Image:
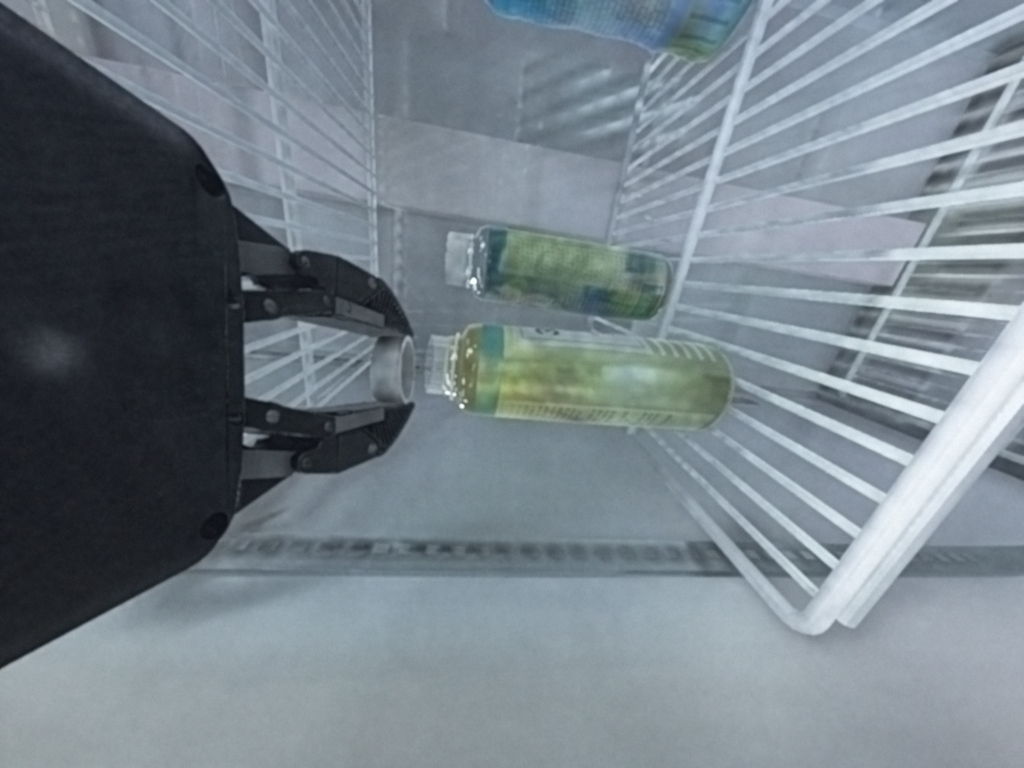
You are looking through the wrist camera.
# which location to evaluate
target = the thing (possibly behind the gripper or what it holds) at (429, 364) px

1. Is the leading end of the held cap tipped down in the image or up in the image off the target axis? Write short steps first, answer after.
Leading end at (408, 370)
10 mm back along its center line: (390, 369)
If it were straight, that would be at (390, 368)
The difference has a component of 1.0 px down in the image
At about 1.71 px/mm, that's 1.0 / 1.71 = 0.6 mm
Its back end leans asin(0.6 / 10) = 3° that way, so its leading end points up in the image
Answer: up
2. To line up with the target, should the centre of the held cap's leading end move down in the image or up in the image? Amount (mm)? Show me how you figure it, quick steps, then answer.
Leading end at (408, 370), target at (429, 364)
Gap along the axis ≈ 12.2 mm
Pushed straight on, it lands at (429, 372)
Its miss has a component of 8.0 px down in the image
Scale that way ≈ 1.69 px/mm
Offset = 8.0 / 1.69 = 4.7 mm
Answer: 4.7 mm up
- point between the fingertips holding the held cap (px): (394, 369)
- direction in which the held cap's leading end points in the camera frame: [0.99, 0.03, 0.13]
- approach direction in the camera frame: [0.99, 0.09, 0.13]
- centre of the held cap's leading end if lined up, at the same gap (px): (408, 361)
